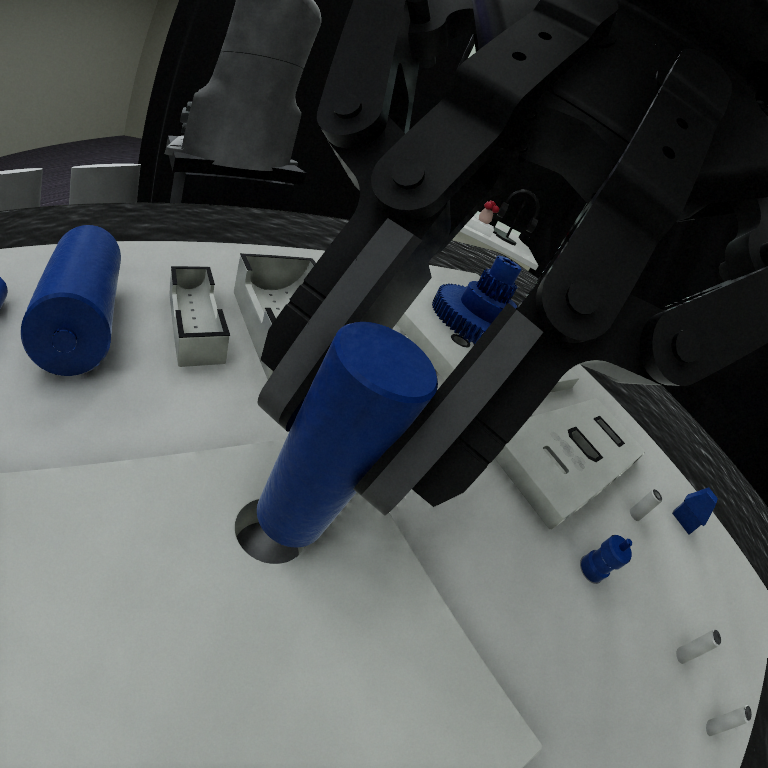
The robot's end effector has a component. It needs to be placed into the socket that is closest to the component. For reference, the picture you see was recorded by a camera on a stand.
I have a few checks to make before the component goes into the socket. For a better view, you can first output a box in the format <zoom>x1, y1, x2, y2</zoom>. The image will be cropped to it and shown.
<zoom>230, 260, 560, 590</zoom>
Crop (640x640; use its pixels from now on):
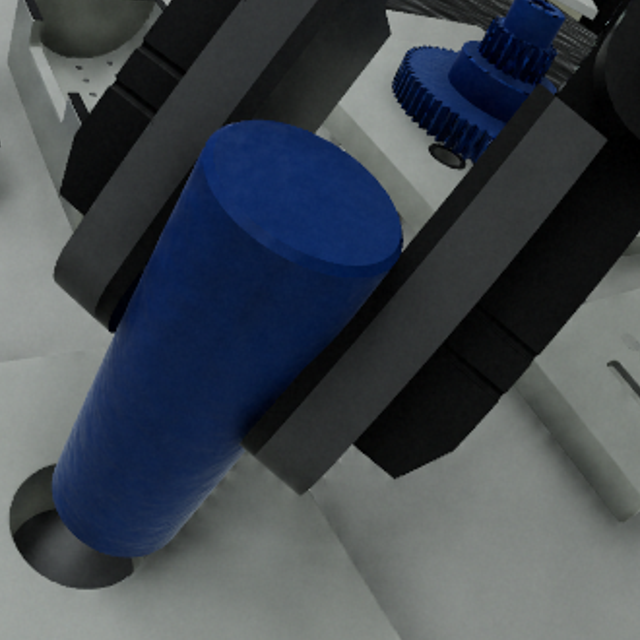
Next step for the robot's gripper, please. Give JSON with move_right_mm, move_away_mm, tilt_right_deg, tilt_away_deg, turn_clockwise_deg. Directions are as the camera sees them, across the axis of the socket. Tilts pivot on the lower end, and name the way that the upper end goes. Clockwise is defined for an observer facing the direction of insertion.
{"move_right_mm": -3.2, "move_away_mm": -2.8, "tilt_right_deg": -6, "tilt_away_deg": 1, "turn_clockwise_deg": 0}
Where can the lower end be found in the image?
[117, 496]
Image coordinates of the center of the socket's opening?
[81, 522]
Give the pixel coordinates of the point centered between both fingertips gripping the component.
[249, 310]
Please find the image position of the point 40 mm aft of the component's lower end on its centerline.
[260, 267]
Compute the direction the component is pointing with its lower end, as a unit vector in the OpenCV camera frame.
[-0.45, 0.68, 0.58]
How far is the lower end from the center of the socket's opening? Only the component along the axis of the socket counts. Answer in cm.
0.38 cm
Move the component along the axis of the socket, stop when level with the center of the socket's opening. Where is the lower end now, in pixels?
[112, 511]
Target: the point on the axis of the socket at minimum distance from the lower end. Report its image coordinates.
[85, 507]
